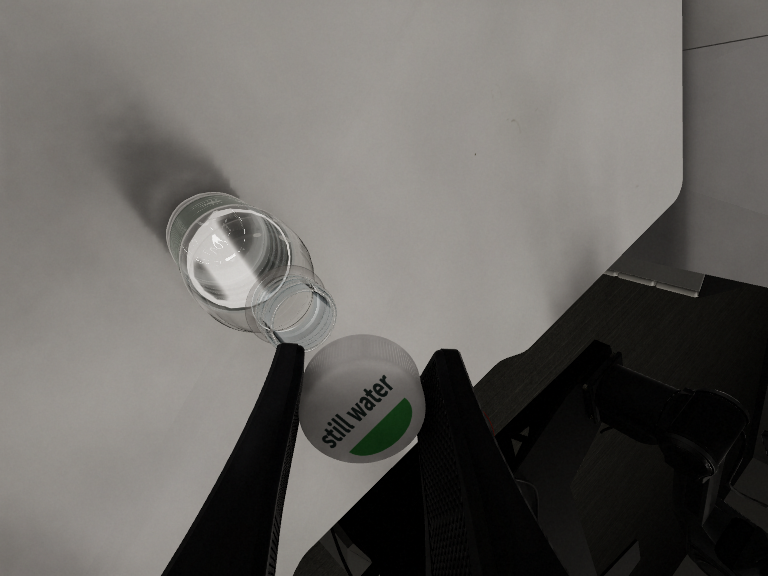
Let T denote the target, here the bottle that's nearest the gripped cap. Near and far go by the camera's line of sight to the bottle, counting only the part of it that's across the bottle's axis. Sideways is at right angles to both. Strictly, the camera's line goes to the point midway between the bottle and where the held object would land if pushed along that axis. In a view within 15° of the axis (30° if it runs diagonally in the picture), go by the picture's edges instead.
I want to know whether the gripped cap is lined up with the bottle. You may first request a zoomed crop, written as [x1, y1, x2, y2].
[260, 270, 500, 510]
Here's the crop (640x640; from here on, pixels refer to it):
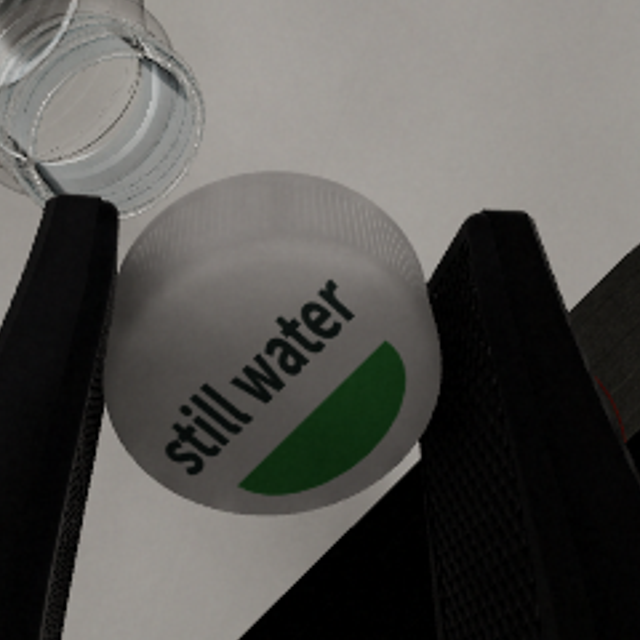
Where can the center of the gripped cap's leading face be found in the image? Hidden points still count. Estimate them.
(271, 310)
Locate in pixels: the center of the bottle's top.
(119, 138)
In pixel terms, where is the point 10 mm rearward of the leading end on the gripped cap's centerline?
(273, 374)
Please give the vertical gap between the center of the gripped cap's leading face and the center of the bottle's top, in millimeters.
42.0 mm
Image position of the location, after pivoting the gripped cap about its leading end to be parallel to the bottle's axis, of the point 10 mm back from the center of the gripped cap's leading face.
(323, 362)
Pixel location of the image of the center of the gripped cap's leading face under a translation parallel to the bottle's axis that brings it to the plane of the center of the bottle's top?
(118, 156)
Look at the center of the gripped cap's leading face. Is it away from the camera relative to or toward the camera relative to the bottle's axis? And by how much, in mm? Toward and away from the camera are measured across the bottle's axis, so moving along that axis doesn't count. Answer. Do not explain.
Away, 1.9 mm
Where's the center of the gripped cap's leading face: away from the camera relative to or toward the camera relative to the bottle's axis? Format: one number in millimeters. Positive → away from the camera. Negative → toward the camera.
1.9
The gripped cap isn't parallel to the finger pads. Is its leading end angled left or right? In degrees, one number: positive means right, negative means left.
0
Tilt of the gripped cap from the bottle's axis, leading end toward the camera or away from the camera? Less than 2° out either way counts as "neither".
Away
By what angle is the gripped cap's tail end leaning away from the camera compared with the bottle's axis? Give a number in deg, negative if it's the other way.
-16
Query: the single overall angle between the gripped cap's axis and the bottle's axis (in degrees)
28°
